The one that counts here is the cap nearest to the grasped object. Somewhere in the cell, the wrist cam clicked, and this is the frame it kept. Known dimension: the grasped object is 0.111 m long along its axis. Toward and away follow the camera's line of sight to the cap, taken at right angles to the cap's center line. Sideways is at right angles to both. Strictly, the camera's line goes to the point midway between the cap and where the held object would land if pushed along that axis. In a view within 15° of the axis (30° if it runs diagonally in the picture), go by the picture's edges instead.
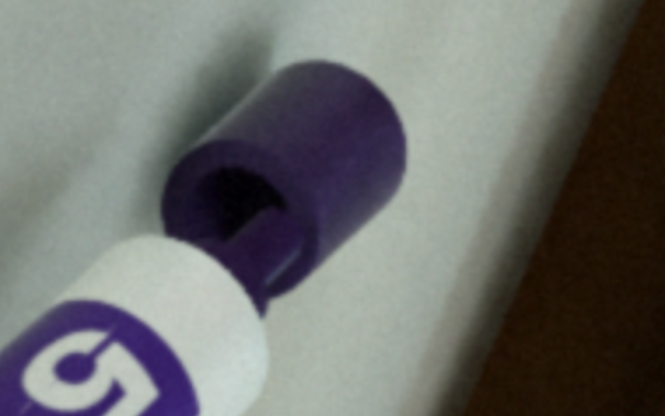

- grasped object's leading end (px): (289, 222)
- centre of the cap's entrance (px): (238, 222)
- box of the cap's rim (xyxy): [185, 167, 292, 276]
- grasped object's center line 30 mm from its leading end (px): (104, 397)
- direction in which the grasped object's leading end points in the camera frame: [0.46, -0.35, 0.82]
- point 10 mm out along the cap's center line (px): (195, 261)
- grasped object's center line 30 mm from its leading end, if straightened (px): (144, 364)
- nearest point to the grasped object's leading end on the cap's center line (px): (204, 253)
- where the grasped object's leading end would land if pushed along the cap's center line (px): (320, 192)
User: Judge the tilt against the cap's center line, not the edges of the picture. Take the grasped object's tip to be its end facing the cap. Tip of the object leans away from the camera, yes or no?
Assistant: No
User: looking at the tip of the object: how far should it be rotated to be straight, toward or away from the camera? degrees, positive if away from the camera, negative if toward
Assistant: +10.1°
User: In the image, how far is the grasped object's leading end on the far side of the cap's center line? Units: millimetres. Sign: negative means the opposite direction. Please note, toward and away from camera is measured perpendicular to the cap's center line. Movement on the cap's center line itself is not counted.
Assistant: -8.9
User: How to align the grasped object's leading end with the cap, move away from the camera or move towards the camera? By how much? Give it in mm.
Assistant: away, 8.9 mm
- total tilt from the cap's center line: 10.1°
